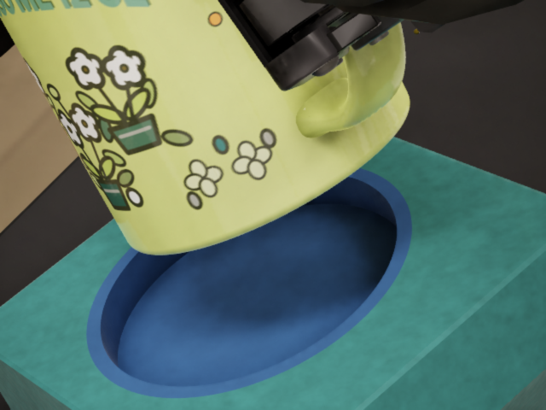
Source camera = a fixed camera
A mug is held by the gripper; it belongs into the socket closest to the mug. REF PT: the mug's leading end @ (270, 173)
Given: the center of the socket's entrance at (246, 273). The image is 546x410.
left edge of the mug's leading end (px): (132, 246)
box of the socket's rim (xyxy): [100, 173, 396, 386]
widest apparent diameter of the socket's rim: 319 px
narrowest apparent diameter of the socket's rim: 175 px
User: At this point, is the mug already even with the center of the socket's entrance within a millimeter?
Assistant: no
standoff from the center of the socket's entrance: 23.8 mm
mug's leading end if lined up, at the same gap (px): (212, 206)
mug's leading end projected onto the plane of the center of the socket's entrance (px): (302, 240)
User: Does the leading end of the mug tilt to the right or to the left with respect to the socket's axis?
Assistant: right
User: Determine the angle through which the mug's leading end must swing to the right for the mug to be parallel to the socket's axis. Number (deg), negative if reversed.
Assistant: -2
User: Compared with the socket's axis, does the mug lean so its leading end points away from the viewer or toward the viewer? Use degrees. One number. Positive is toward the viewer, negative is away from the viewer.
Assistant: +15
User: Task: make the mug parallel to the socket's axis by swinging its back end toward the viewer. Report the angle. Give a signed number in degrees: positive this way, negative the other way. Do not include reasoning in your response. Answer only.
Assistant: +15
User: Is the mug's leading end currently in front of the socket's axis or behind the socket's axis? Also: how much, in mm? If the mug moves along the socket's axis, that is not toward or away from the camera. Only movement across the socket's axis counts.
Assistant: 2.5 mm behind
